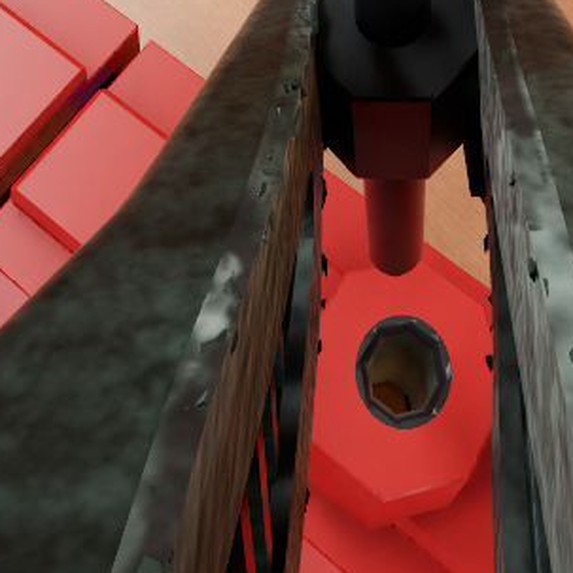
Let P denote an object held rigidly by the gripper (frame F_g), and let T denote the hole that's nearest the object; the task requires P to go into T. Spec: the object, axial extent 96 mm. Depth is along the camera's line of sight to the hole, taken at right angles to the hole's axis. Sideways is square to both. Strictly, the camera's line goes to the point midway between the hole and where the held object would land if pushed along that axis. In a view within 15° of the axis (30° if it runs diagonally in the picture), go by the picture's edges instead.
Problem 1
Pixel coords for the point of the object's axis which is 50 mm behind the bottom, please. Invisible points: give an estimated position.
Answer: x=392, y=37
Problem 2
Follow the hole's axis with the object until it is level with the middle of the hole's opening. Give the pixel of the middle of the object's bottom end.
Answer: x=383, y=299
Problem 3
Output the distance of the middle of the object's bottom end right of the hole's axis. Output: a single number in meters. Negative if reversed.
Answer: -0.0049
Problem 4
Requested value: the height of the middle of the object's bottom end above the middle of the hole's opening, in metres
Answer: 0.0117 m
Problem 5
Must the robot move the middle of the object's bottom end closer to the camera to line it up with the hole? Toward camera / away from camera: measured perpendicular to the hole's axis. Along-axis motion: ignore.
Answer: Yes
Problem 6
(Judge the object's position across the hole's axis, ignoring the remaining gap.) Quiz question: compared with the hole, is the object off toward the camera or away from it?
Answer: Away from it
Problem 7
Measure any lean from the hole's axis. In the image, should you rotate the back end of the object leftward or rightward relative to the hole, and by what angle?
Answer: Rightward, 7°
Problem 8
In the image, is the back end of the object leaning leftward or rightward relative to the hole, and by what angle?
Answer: Leftward, 7°
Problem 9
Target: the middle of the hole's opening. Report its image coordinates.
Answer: x=403, y=370
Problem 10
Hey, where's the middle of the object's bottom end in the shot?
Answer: x=395, y=265
